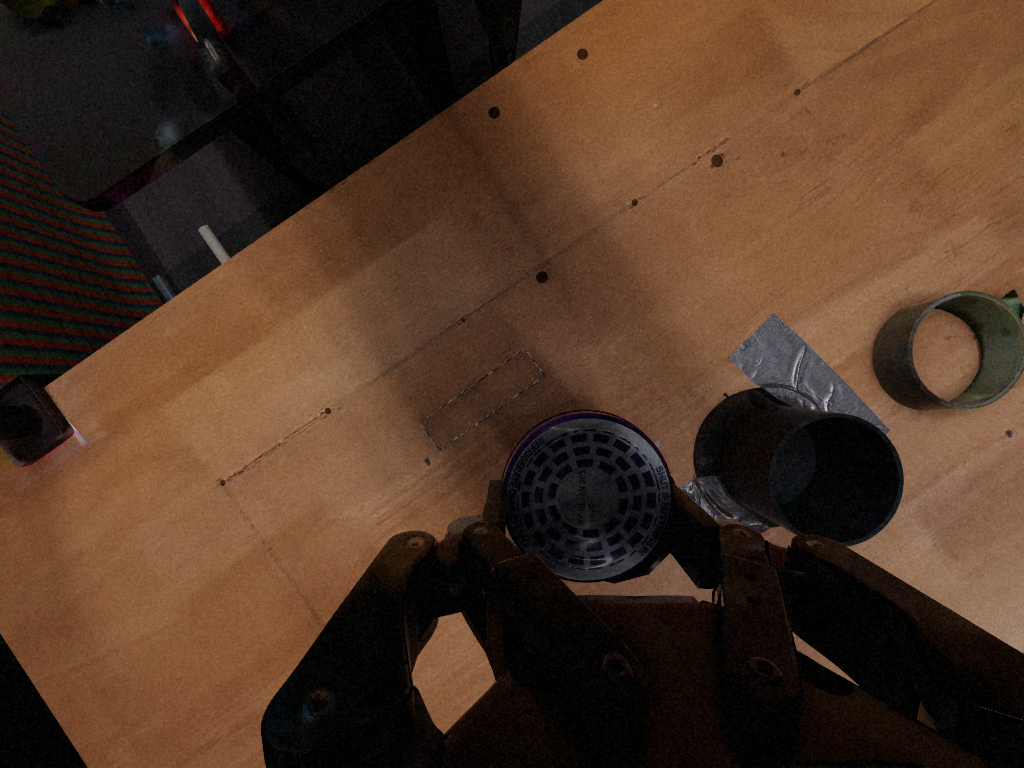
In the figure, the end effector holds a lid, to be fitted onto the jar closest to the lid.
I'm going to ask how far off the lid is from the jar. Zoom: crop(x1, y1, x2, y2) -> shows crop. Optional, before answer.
crop(370, 270, 720, 620)
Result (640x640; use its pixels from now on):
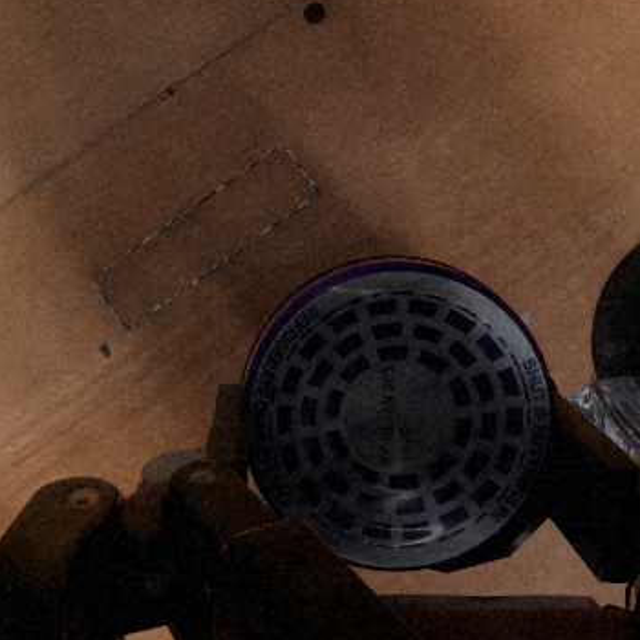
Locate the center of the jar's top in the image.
x=444, y=447
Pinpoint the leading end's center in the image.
x=390, y=405
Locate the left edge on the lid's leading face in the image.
x=237, y=406
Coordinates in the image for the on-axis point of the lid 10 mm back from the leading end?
x=400, y=421
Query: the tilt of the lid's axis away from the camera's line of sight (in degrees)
22
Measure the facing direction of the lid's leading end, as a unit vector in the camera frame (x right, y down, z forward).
[-0.01, -0.05, 1.00]
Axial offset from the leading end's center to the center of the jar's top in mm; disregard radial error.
13.3 mm
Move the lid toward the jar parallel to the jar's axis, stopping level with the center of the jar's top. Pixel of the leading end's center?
x=381, y=389
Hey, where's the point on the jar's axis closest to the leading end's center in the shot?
x=459, y=467
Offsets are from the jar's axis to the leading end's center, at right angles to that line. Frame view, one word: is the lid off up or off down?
up
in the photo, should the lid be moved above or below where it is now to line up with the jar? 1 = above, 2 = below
2
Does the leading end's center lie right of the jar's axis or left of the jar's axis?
left
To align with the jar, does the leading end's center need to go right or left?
right
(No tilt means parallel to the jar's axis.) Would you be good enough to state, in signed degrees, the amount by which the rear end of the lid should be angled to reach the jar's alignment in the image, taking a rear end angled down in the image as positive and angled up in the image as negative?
-3°
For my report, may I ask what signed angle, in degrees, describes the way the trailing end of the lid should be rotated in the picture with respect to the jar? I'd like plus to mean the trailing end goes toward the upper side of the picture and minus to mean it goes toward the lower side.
+3°
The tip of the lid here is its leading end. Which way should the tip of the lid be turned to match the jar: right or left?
Right
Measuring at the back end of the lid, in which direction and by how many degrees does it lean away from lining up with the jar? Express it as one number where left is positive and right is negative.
-2°
